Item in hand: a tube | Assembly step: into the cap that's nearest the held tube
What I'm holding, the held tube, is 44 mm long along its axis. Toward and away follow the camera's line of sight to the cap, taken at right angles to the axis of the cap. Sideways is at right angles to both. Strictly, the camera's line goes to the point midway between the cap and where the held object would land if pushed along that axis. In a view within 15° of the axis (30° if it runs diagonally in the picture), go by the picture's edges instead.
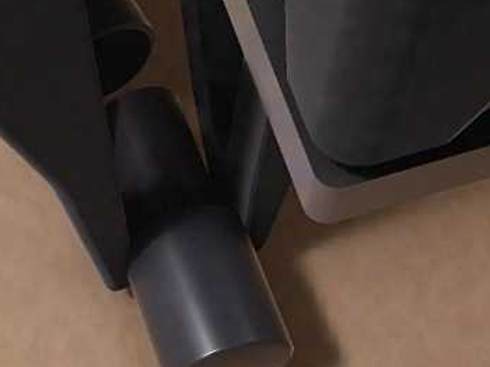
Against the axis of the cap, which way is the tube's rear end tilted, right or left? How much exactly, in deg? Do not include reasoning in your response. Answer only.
8.8° left

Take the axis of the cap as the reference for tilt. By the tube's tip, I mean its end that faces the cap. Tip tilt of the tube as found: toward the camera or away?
As found, the tip is tilted 4.6° away from the camera.

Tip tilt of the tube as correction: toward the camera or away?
As correction, the tip should be tilted 4.6° toward the camera.

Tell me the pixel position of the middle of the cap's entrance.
(105, 66)

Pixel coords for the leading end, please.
(135, 116)

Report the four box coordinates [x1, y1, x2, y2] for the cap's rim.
[59, 29, 151, 102]

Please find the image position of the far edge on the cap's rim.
(118, 89)

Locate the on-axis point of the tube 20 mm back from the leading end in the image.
(176, 228)

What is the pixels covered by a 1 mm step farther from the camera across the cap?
3.5

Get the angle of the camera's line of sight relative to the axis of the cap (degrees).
58.5

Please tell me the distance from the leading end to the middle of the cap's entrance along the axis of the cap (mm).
10

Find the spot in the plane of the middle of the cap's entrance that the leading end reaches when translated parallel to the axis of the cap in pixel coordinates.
(104, 65)
